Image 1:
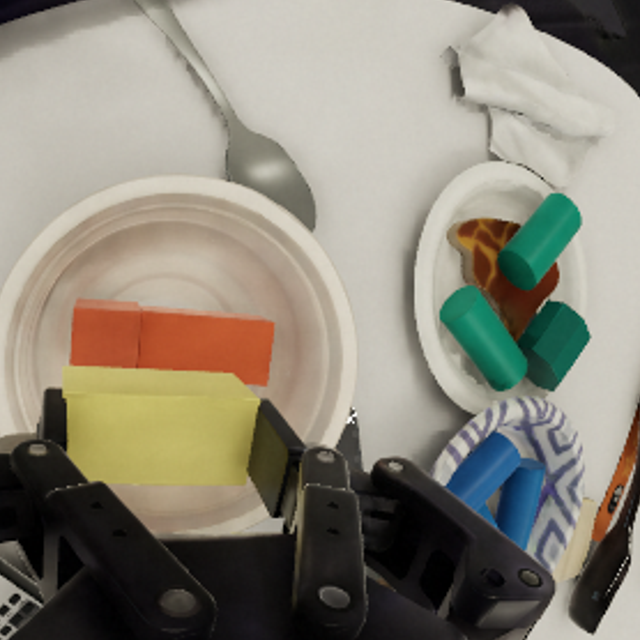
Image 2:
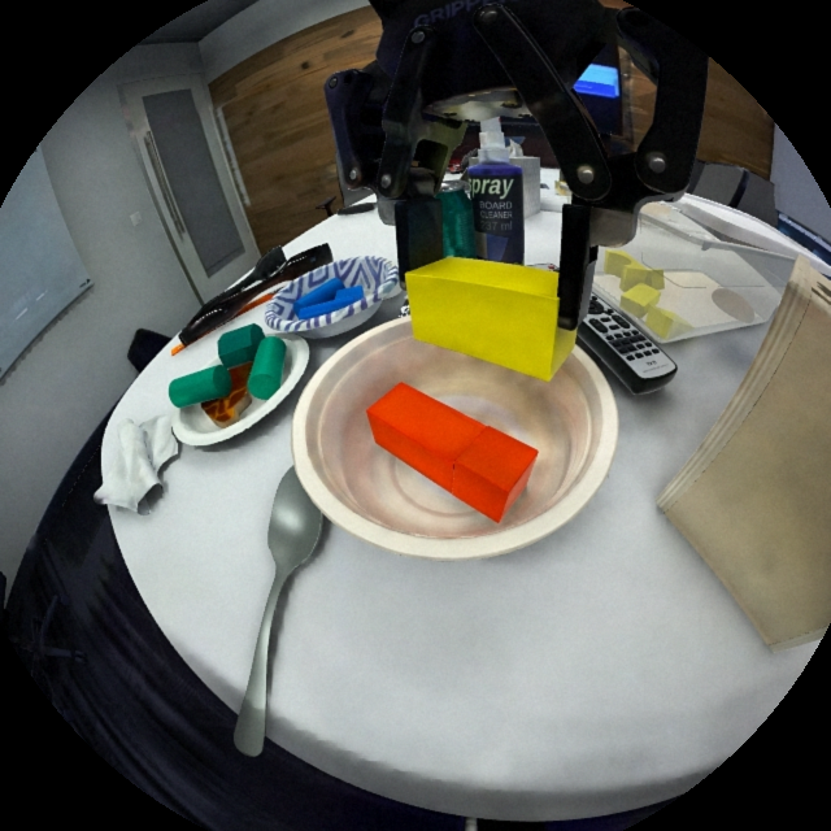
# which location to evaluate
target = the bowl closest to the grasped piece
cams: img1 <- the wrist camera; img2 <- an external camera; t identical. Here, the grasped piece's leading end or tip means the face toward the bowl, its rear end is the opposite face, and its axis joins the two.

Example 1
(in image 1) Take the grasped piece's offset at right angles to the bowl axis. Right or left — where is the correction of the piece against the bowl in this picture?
Right
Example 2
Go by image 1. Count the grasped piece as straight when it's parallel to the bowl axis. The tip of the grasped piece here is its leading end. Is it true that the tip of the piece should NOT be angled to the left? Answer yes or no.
yes
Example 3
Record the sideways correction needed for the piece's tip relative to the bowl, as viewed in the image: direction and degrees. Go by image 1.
Right, 3°
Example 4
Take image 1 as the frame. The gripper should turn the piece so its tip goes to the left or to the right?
So the tip goes to the right.
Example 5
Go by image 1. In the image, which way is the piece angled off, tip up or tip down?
Tip up
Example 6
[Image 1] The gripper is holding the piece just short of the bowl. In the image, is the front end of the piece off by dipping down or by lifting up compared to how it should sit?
up
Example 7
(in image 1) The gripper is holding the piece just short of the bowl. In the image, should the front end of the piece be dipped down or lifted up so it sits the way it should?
down
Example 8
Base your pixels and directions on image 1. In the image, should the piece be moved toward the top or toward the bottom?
Top
